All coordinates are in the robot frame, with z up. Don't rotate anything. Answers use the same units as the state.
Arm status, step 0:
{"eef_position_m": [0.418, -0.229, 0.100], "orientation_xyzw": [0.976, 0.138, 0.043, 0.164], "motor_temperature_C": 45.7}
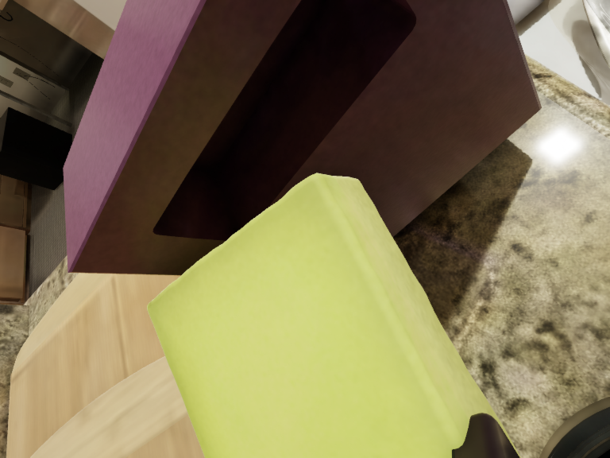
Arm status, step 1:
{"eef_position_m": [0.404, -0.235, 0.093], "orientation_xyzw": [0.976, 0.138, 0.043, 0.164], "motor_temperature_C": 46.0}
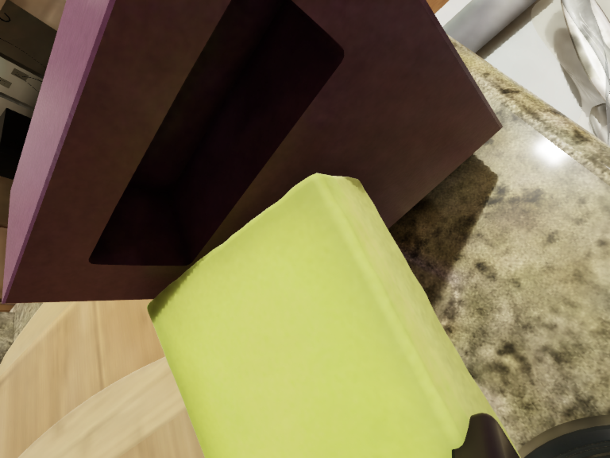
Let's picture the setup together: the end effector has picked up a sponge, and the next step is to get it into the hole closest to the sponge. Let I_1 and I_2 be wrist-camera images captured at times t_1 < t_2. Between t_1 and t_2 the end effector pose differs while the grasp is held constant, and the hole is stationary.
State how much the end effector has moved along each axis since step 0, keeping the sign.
[-0.014, -0.006, -0.007]

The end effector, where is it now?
[0.404, -0.235, 0.093]

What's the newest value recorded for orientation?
[0.976, 0.138, 0.043, 0.164]

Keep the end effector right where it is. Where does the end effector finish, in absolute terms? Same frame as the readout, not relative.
[0.404, -0.235, 0.093]
